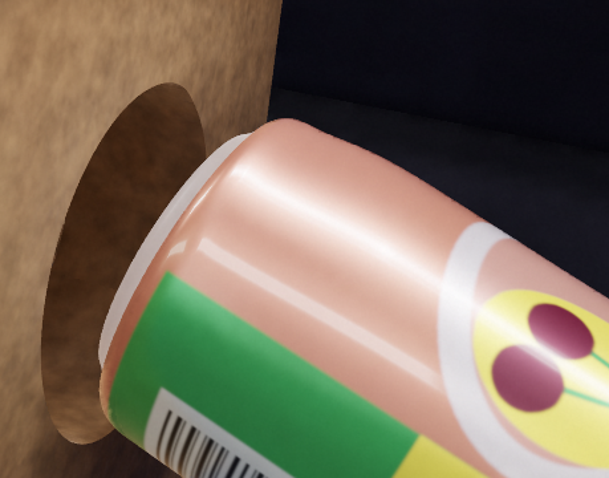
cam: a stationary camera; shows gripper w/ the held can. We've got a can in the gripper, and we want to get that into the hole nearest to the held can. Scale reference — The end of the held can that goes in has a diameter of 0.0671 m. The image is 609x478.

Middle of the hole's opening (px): x=136, y=264
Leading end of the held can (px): x=180, y=252
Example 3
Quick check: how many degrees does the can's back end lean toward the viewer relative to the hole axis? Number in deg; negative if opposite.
-5
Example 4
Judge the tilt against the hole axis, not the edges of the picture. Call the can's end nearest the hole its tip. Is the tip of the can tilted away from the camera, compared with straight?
No
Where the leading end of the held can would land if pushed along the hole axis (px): x=139, y=241
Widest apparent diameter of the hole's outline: 372 px
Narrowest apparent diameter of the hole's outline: 139 px
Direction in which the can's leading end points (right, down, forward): [-0.82, -0.52, 0.24]
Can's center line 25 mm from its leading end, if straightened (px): x=308, y=285
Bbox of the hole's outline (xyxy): [41, 82, 206, 444]
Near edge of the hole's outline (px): x=55, y=245
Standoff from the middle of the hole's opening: 8.7 mm
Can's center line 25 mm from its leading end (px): x=293, y=324
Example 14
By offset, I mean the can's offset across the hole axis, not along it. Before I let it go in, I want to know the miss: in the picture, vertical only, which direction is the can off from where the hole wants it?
Up
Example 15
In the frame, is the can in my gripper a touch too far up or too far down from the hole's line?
up
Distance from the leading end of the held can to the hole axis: 4.6 mm
